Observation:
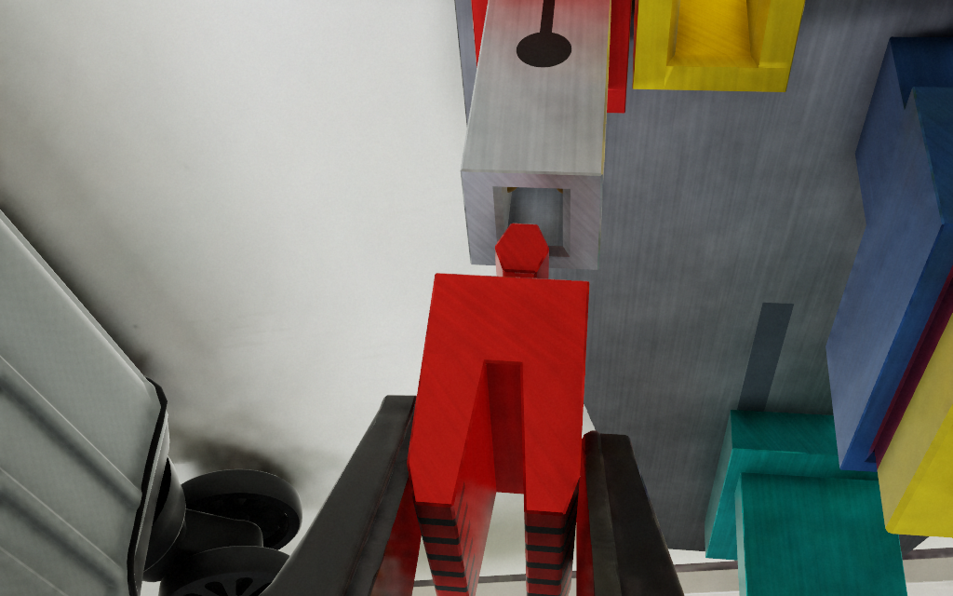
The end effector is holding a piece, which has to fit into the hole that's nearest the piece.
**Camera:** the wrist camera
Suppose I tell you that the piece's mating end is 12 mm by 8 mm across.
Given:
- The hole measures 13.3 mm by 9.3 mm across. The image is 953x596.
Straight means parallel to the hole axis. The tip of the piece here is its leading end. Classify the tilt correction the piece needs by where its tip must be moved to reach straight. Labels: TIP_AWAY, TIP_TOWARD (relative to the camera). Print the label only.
TIP_AWAY

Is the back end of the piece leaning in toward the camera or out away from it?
away

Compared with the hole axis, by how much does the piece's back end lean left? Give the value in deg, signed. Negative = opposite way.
-1

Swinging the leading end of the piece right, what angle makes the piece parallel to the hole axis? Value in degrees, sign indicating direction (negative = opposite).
1

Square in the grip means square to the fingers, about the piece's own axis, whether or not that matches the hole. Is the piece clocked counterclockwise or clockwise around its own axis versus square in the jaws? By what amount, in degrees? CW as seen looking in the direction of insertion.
2° counterclockwise

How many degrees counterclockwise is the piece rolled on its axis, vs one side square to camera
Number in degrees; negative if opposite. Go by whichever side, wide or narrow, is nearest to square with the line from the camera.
4

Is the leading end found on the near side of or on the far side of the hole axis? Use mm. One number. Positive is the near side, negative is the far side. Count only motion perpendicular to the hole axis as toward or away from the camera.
-2

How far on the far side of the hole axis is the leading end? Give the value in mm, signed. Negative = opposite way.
2

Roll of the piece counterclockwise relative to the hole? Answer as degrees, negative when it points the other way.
-1
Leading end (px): (524, 246)
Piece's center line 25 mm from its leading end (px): (511, 388)
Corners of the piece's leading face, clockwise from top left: (506, 221), (542, 223), (542, 269), (508, 267)
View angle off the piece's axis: 54°
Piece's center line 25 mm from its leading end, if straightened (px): (510, 381)
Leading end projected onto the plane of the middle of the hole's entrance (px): (526, 232)
